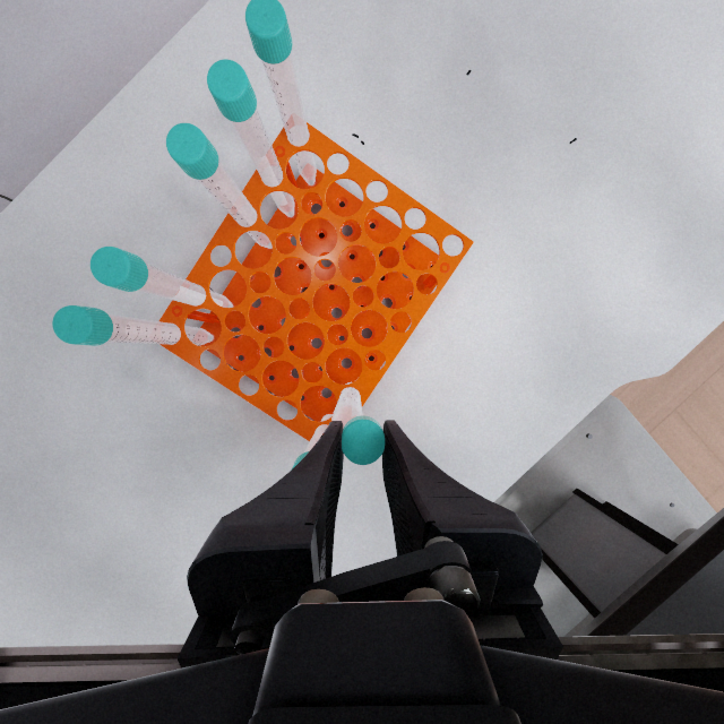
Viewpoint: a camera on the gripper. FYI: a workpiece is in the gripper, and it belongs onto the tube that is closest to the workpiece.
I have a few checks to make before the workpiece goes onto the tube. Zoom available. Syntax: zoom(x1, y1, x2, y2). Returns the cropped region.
zoom(290, 370, 410, 490)
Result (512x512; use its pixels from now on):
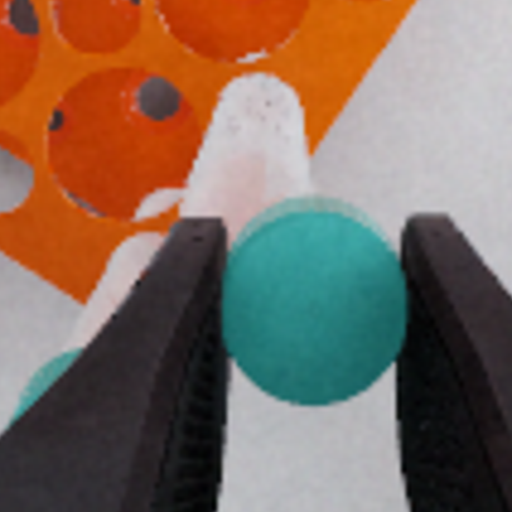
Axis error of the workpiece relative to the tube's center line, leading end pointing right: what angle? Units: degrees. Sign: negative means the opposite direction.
1
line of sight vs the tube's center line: 17°
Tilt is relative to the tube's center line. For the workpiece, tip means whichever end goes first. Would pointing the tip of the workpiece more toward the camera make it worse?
No
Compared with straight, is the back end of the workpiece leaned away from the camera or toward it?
Toward the camera
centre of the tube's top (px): [246, 215]
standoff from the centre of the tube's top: 10.7 mm
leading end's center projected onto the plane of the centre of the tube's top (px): [310, 256]
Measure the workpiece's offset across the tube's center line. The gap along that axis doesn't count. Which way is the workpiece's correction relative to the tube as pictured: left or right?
Left
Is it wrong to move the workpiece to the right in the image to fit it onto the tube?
Yes
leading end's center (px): [312, 288]
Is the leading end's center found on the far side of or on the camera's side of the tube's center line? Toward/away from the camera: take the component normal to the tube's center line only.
far side
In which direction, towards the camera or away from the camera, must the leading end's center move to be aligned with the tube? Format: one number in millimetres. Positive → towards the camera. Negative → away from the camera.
5.0
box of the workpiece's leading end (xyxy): [220, 195, 403, 383]
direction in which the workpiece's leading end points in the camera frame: [-0.01, 0.11, 0.99]
